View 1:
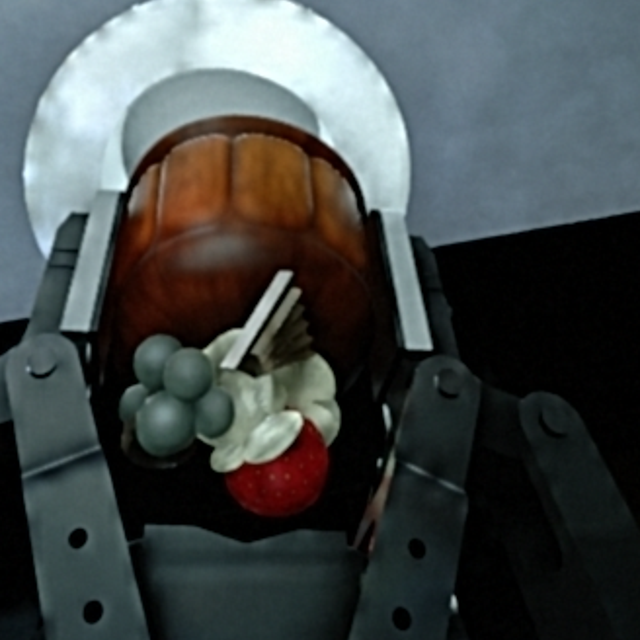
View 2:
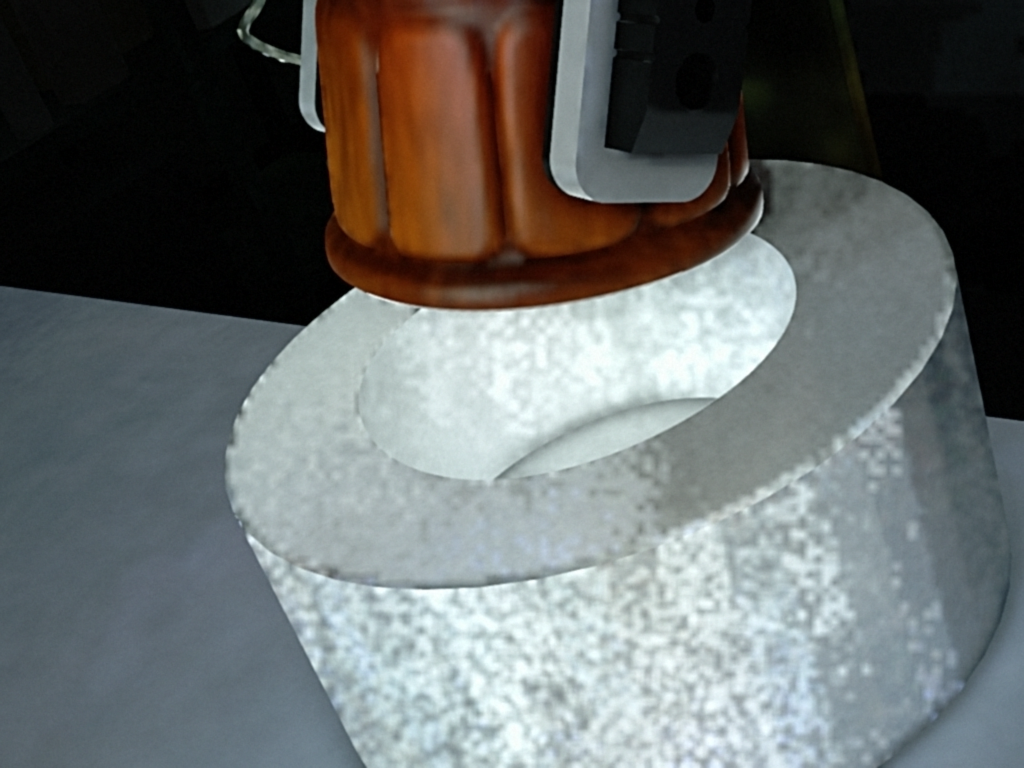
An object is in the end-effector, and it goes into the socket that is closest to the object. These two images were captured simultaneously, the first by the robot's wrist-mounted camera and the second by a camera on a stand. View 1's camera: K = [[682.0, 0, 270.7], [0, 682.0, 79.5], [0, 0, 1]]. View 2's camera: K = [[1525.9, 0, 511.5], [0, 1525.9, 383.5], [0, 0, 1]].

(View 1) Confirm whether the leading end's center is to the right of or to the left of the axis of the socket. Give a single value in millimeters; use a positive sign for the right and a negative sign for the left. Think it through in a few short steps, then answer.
Leading end at (243, 220), socket at (220, 183)
Gap along the axis ≈ 13.2 mm
Pushed straight in, it lands at (242, 202)
Its miss has a component of 21.4 px to the right
Scale that way ≈ 3.58 px/mm
Offset = 21.4 / 3.58 = 6.0 mm
So: 6.0
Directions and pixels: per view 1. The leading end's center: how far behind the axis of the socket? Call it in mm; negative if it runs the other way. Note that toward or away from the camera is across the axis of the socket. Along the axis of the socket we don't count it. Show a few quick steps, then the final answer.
View 1: leading end at (243, 220), socket at (220, 183)
View 2: leading end at (544, 230), socket at (571, 335)
Let g be the gap along the axis, d the offset away from view 1's camera, and s the offset to the right in view 1
s ≈ 6.0 mm
In view 1 it looks 9.6 mm out along the axis: 0.33 g + 0.94 d - 0.04 s = 9.6
In view 2 it looks 15.5 mm out along the axis: 0.88 g + 0.27 d + 0.38 s = 15.5
Solving: g = 13.2 mm, d = 5.8 mm
So: 5.8
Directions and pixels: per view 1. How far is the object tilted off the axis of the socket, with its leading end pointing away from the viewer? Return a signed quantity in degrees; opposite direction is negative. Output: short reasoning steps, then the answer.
If it were straight, the object would be seen about 22° from end-on
It's seen about 34° from end-on
Its tail end leans 34 - 22 = 12° away from the viewer, so its leading end points toward the viewer
So: -12
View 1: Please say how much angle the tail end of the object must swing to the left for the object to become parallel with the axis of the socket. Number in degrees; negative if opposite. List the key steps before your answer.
Leading end at (243, 220)
50 mm back along its center line: (237, 368)
If it were straight, that would be at (250, 322)
The difference has a component of 14.4 px to the left
At about 5.22 px/mm, that's 14.4 / 5.22 = 2.8 mm
Its tail end leans asin(2.8 / 50) = 3° that way, so its leading end points to the right
So: -3
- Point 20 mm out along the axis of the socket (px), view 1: (220, 209)
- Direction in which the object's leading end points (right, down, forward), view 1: [-0.01, -0.38, 0.92]
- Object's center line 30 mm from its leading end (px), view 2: (518, 22)
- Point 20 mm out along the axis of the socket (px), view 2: (528, 213)
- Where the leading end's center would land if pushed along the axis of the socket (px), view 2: (571, 307)
